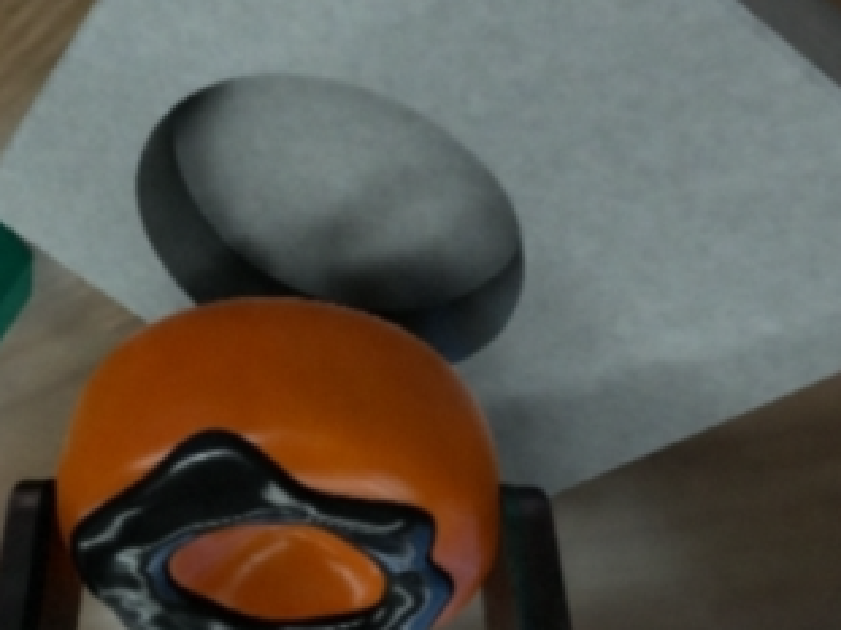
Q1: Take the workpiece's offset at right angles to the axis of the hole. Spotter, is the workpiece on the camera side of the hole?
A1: No

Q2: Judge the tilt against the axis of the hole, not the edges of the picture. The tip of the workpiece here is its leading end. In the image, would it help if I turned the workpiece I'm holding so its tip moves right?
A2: Yes

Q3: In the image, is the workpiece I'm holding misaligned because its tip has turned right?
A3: No

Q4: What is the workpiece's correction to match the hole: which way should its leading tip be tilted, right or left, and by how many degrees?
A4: Right, 15 degrees
